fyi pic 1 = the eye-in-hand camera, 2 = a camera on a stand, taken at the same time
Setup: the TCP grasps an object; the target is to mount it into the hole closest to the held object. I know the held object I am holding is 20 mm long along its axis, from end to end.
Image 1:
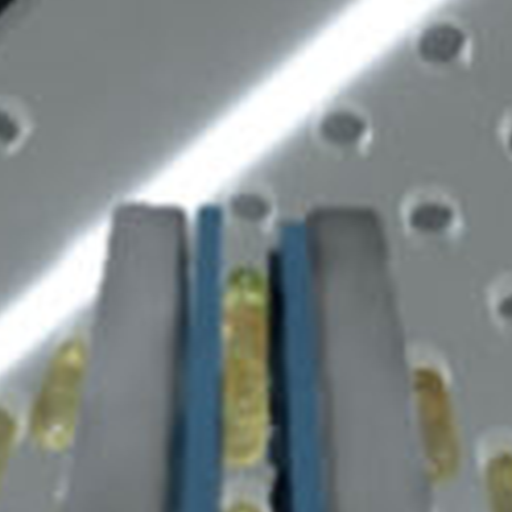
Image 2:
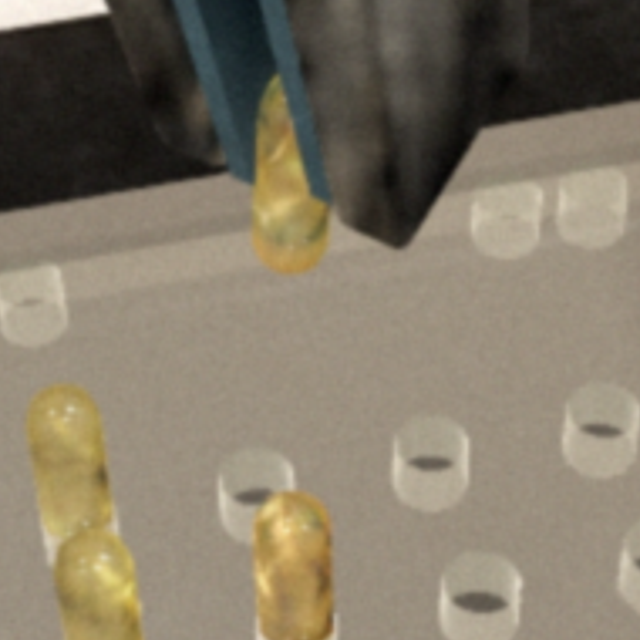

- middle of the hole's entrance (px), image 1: [247, 217]
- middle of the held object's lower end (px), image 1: [245, 282]
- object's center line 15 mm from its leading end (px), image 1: [245, 375]
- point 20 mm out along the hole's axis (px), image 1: [232, 307]
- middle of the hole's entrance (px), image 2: [255, 476]
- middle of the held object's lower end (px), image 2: [289, 262]
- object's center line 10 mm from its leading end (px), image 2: [293, 171]
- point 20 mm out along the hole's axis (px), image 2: [245, 312]
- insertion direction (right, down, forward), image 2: [0.05, 0.68, 0.73]
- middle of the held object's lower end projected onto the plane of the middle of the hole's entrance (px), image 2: [297, 449]
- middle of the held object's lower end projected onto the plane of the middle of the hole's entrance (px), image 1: [260, 184]
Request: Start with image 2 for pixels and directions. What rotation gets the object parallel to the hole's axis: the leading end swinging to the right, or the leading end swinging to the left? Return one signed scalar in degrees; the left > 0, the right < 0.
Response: -3
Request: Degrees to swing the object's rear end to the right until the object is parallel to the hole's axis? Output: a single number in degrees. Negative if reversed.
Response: -3
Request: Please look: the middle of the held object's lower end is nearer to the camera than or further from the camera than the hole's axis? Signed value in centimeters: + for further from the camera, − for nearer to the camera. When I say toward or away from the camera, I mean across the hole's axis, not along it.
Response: 0.3
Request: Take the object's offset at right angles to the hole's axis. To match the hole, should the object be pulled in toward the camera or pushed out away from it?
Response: Pulled in
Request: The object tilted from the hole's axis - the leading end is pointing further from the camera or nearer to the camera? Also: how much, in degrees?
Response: further, 3°
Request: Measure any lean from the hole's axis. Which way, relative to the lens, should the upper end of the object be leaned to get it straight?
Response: Away from the lens
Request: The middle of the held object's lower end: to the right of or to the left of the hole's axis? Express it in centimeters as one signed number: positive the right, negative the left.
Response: 0.4
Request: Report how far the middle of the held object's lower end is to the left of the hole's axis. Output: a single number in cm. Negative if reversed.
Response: -0.4
